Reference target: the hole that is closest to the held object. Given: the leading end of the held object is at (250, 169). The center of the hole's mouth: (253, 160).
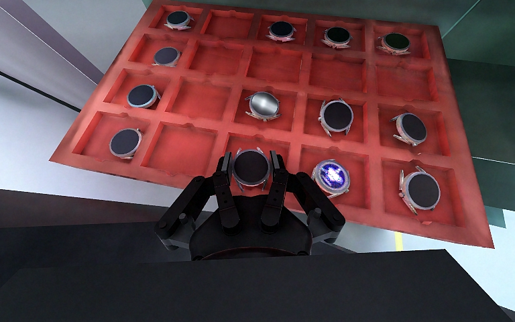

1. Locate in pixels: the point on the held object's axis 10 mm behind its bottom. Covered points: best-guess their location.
(251, 166)
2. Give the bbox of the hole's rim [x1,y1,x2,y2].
[213, 129, 291, 196]
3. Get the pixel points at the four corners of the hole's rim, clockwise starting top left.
(228, 129), (291, 139), (283, 196), (213, 183)
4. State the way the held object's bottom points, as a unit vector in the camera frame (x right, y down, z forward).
[-0.10, 0.39, 0.91]
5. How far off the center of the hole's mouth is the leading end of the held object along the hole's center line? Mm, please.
Can't tell exactly at this size: about 8 to 31 mm. A closer look would help.
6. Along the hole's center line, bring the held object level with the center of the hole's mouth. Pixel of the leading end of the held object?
(251, 172)
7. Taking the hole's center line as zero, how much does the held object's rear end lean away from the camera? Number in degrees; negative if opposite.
3
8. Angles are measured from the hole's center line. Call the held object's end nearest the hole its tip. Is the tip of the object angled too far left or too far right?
Too far left
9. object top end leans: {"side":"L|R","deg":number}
{"side":"R","deg":7}
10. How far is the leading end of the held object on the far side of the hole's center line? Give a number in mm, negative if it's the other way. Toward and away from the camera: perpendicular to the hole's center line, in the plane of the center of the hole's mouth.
-15.7
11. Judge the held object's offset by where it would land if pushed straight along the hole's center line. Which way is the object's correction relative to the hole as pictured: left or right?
Right
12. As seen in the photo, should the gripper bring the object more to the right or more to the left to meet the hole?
It should bring it more to the right.
